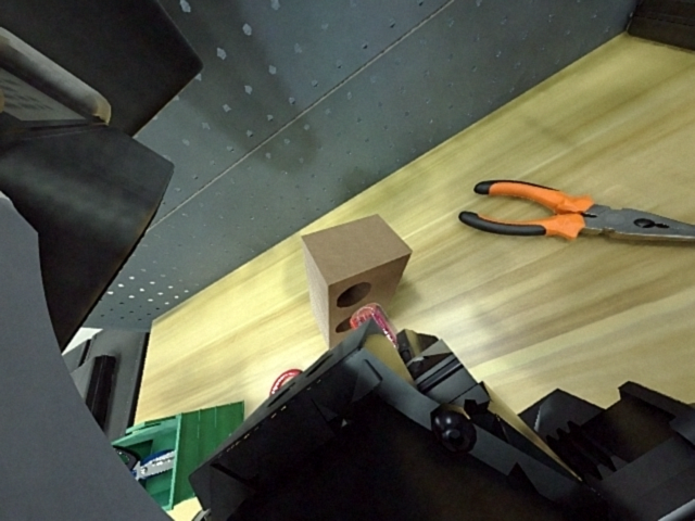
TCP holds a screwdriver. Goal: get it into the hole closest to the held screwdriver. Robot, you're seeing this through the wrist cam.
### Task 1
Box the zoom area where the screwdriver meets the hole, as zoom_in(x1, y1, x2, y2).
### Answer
zoom_in(320, 240, 430, 350)
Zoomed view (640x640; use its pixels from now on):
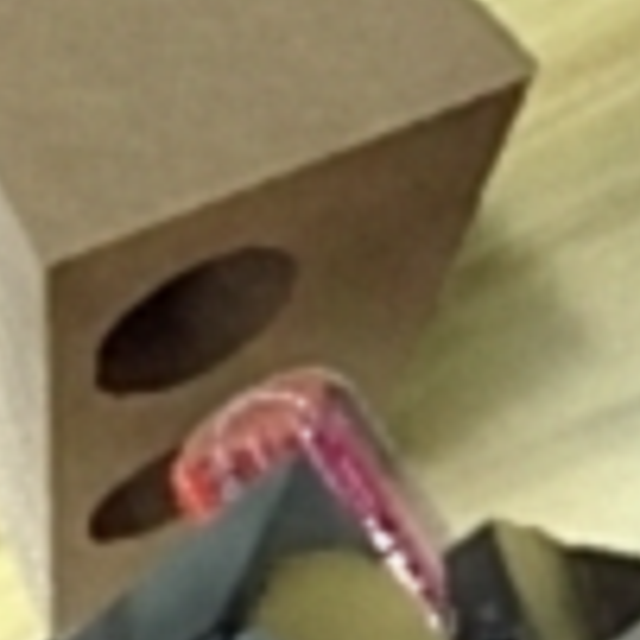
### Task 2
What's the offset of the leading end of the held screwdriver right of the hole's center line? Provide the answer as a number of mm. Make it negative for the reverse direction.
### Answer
-0.5
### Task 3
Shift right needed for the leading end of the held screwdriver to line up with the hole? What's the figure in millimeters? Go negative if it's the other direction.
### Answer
+0.5
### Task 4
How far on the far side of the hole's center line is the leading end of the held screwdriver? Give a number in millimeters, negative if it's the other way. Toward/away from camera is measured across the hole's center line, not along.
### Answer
+1.7
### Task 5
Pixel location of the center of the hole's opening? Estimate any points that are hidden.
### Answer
[199, 323]
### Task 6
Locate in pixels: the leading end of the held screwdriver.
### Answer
[253, 419]
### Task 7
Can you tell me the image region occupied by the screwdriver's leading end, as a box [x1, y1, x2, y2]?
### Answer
[168, 360, 333, 477]
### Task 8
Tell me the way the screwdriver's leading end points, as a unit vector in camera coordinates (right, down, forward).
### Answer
[-0.47, -0.69, 0.56]
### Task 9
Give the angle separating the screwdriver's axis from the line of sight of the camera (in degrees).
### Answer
70°
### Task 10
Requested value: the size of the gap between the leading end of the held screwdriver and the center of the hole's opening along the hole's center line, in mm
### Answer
12.3 mm
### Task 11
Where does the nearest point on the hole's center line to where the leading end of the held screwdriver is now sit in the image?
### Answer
[253, 412]
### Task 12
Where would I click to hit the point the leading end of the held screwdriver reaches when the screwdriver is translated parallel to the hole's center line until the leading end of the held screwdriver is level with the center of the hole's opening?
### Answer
[198, 331]
